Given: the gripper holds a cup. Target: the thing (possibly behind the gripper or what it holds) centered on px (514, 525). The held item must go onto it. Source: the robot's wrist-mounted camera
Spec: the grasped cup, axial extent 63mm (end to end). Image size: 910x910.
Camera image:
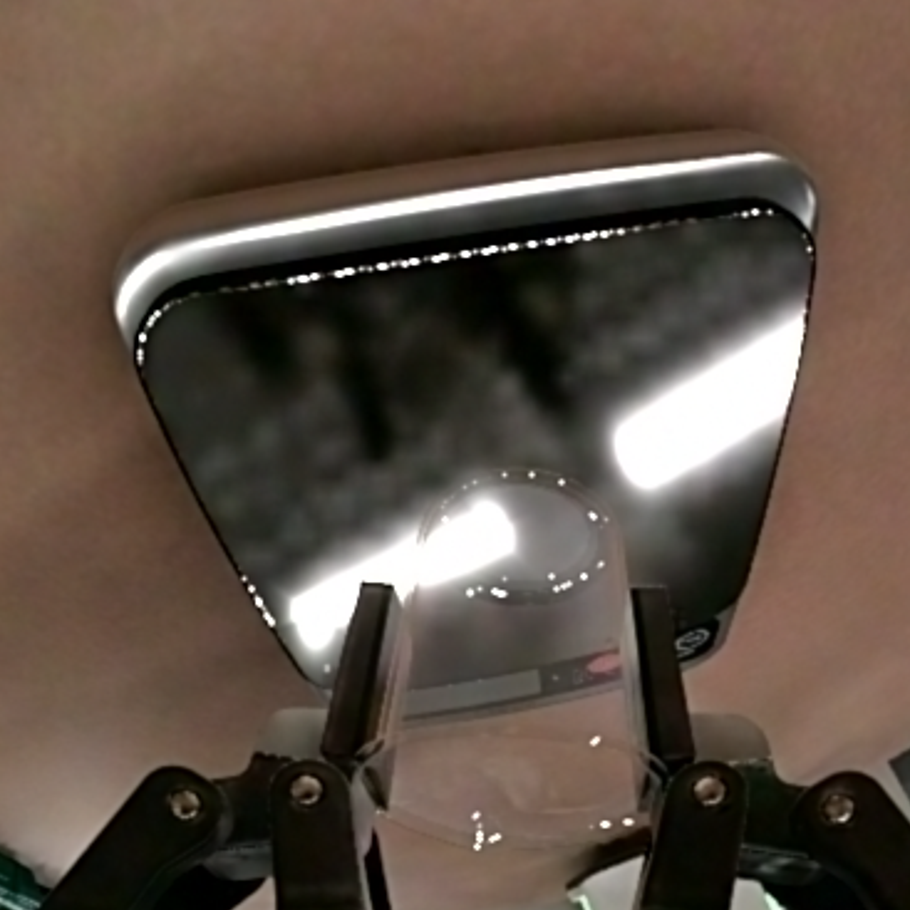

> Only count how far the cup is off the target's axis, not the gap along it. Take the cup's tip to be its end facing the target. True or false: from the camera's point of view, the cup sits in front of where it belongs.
True

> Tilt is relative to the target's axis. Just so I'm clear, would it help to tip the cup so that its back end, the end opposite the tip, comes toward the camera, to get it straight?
No

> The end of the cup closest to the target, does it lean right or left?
It leans right.

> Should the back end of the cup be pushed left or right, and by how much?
Right, 12.2°
